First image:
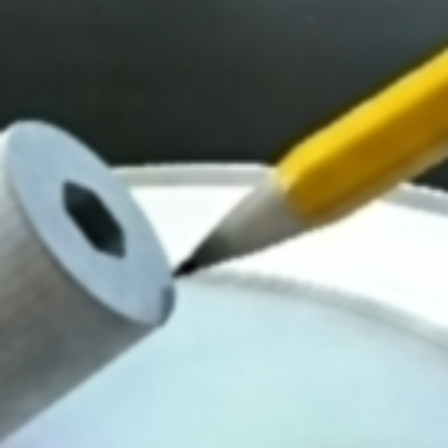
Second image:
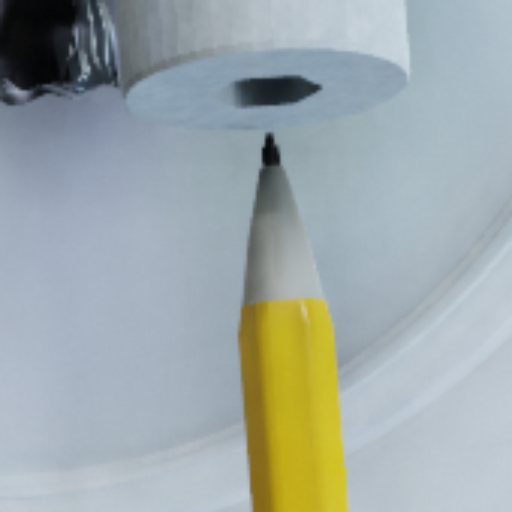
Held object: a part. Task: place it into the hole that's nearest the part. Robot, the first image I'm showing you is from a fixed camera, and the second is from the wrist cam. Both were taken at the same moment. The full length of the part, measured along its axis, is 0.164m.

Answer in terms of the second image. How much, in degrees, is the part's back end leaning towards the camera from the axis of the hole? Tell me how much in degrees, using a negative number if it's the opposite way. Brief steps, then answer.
Leading end at x=269, y=134
20 mm back along its center line: x=289, y=386
If it were straight, that would be at x=288, y=384
The difference has a component of 3.4 px away from the camera
At about 1.88 px/mm, that's 3.4 / 1.88 = 1.8 mm
Its back end leans asin(1.8 / 20) = 5° that way, so its leading end points towards the camera
So: -5
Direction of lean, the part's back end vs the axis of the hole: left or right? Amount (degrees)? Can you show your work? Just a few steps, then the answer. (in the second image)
Leading end at x=269, y=134
20 mm back along its center line: x=289, y=386
If it were straight, that would be at x=288, y=384
The difference has a component of 0.5 px right
At about 12.83 px/mm, that's 0.5 / 12.83 = 0.0 mm
Its back end leans asin(0.0 / 20) = 0° that way
So: 0°
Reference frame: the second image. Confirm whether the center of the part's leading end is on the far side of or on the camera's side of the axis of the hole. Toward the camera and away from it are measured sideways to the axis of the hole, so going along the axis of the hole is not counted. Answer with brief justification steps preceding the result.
The second image: leading end at x=269, y=134, hole at x=266, y=92
The first image: leading end at x=173, y=275, hole at x=94, y=219
Let g be the gap along the axis, d the offset away from the second image's camera, and s the offset to the right in the second image
s ≈ 0.0 mm
In the second image it looks 3.3 mm out along the axis: 0.96 g + 0.27 d = 3.3
In the first image it looks 8.3 mm across the axis (down is positive): 0.87 d - 0.5 s = 8.3
Solving: g = 0.8 mm, d = 9.5 mm
So: Far side
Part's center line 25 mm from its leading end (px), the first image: x=410, y=127
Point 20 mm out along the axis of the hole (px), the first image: x=272, y=82
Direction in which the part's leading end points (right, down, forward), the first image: [-0.81, 0.54, 0.23]
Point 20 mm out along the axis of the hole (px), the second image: x=287, y=356
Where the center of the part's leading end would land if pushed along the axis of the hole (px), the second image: x=268, y=125
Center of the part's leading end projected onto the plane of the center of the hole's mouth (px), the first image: x=167, y=280
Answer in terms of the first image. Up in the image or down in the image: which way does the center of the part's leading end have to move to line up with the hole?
Up
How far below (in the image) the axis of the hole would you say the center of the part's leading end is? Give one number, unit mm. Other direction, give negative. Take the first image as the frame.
8.1
